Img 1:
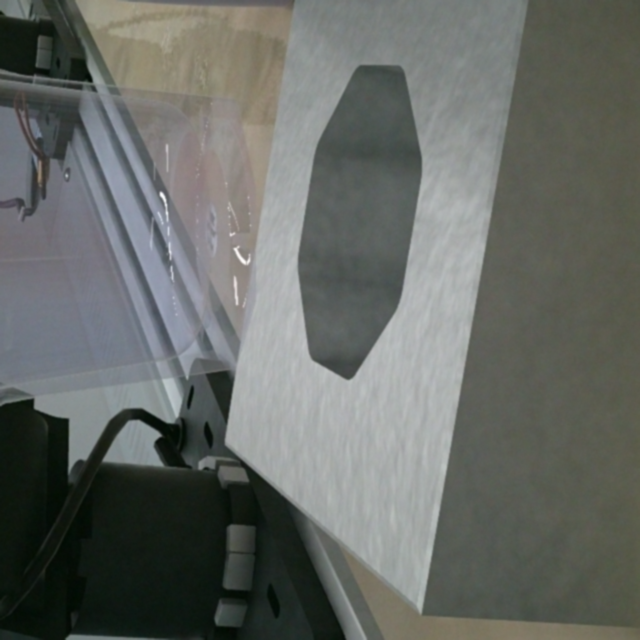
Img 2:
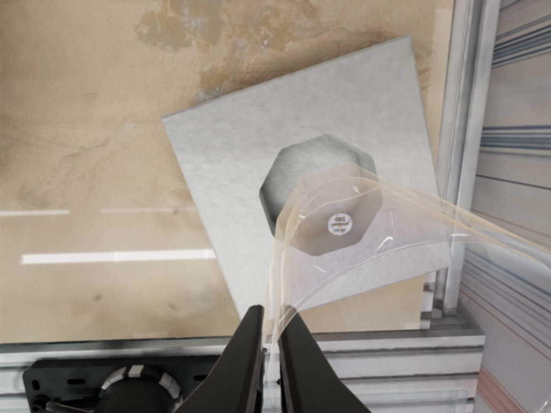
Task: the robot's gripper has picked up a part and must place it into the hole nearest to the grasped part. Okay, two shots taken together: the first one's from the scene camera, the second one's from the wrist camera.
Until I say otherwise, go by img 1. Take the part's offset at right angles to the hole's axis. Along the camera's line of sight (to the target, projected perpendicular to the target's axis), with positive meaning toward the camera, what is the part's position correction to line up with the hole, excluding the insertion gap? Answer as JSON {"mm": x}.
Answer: {"mm": -1}

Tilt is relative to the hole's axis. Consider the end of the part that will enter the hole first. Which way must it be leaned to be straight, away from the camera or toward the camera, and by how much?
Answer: Away from the camera, 3°

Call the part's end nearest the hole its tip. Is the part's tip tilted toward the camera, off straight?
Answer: Yes.

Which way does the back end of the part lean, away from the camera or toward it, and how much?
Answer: Away from the camera, 3 degrees.

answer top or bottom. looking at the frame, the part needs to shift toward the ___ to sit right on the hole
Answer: top

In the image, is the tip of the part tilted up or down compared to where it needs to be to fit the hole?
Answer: up

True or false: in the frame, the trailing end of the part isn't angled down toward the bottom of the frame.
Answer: False

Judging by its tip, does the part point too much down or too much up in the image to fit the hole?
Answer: up
